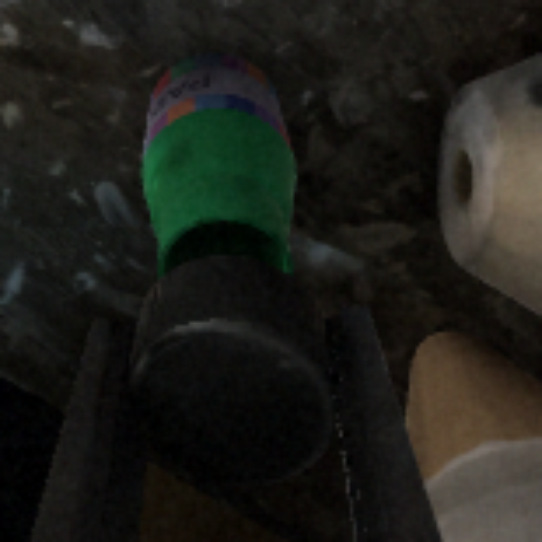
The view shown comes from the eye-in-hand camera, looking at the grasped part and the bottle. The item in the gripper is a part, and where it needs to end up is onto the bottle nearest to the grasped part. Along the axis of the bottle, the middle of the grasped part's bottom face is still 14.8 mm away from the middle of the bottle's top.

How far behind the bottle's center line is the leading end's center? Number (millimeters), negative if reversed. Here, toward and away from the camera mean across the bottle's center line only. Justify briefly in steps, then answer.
Leading end at (232, 334), bottle at (225, 273)
Gap along the axis ≈ 14.8 mm
Pushed straight on, it lands at (228, 282)
Its miss has a component of 8.9 px away from the viewer
Scale that way ≈ 3.99 px/mm
Offset = 8.9 / 3.99 = 2.2 mm
Answer: 2.2
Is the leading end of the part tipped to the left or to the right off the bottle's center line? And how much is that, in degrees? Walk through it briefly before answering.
Leading end at (232, 334)
10 mm back along its center line: (230, 375)
If it were straight, that would be at (235, 376)
The difference has a component of 5.2 px to the left
At about 5.78 px/mm, that's 5.2 / 5.78 = 0.9 mm
Its rear end leans asin(0.9 / 10) = 5° that way, so its leading end points to the right
Answer: 5° right
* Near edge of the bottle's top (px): (220, 214)
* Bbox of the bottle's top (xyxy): [157, 215, 294, 328]
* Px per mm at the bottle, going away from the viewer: 4.0
